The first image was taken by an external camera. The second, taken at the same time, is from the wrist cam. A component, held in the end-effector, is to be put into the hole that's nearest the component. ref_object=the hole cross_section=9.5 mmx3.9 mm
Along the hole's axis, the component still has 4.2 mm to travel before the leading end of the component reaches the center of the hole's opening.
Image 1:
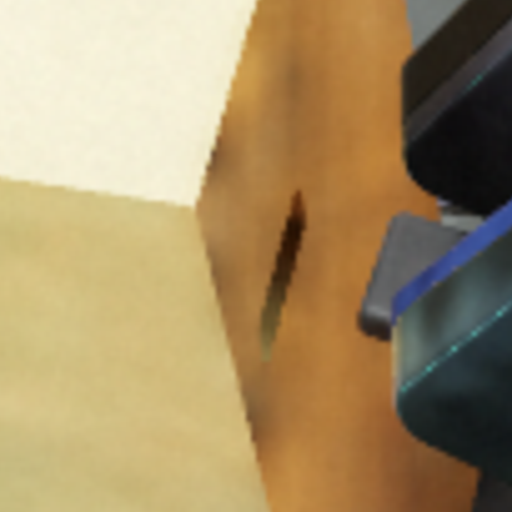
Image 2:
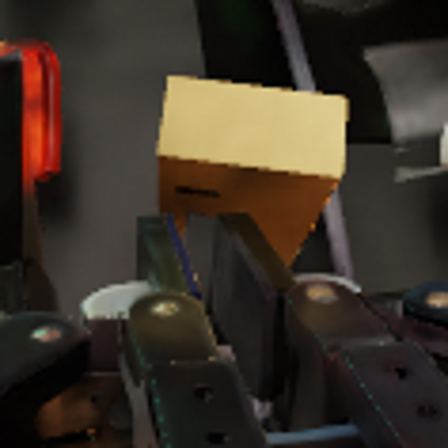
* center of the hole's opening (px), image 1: [282, 274]
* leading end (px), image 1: [372, 268]
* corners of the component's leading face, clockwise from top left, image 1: [393, 201], [386, 228], [352, 336], [358, 310]
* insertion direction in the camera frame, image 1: [-0.93, -0.08, 0.37]
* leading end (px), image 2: [205, 214]
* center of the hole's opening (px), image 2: [197, 192]
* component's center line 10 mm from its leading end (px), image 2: [197, 261]
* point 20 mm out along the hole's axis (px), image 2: [184, 284]
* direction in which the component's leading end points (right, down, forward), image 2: [0.20, -0.96, 0.18]
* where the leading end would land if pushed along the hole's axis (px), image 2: [208, 196]
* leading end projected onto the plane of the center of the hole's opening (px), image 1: [296, 256]

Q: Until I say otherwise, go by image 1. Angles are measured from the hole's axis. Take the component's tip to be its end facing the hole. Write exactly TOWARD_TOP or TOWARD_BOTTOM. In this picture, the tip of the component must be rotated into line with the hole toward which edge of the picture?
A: TOWARD_BOTTOM

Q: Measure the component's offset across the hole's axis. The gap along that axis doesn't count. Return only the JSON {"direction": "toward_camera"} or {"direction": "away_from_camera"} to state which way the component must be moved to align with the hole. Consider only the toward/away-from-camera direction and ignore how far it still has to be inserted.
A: {"direction": "toward_camera"}

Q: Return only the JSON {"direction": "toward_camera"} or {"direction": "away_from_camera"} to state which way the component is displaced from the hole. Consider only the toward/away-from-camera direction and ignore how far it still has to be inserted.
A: {"direction": "away_from_camera"}

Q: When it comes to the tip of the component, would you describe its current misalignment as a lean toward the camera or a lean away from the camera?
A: Toward

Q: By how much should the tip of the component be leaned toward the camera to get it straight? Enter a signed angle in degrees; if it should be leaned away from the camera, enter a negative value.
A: -10°

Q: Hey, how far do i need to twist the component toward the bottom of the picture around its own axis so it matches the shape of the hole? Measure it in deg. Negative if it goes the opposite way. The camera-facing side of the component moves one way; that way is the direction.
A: 9

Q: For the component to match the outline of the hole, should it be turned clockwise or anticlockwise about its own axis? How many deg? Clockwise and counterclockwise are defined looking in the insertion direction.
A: anticlockwise, 9°

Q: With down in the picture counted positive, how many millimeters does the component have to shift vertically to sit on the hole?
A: 1.0 mm
